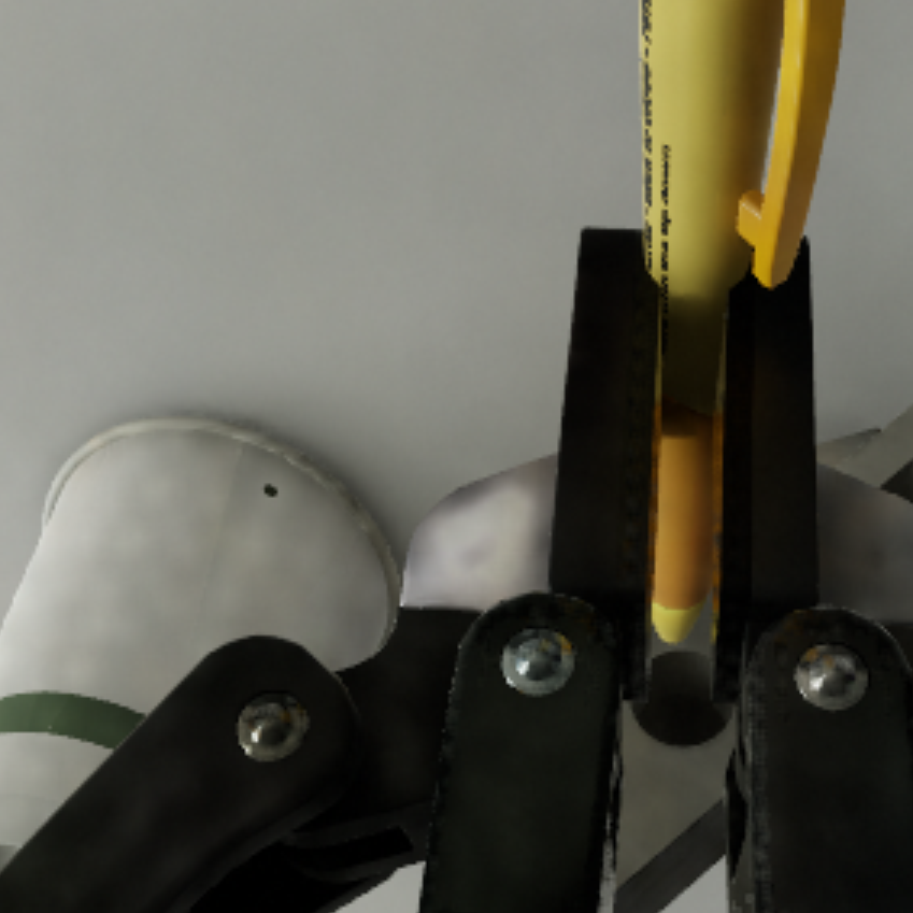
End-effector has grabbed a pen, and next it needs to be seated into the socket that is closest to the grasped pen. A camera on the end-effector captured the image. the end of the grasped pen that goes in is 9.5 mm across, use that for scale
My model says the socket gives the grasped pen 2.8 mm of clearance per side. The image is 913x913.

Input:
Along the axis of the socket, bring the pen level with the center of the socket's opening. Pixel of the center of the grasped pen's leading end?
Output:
(672, 668)

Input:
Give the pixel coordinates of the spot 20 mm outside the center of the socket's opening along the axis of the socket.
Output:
(686, 639)

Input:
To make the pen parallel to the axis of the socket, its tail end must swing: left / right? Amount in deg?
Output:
left, 1°

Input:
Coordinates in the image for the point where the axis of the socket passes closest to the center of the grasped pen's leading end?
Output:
(684, 661)

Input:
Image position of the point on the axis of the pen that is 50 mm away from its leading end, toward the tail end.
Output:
(686, 420)

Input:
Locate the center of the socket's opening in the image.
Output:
(682, 697)

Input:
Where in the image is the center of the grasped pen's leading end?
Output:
(673, 630)

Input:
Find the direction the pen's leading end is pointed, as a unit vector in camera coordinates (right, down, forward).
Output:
[-0.03, 0.52, 0.85]

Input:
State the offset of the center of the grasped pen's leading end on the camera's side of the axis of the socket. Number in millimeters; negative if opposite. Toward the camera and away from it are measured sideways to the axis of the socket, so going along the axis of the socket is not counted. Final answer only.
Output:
-4.5

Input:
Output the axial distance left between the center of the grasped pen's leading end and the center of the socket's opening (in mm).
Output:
13.0 mm
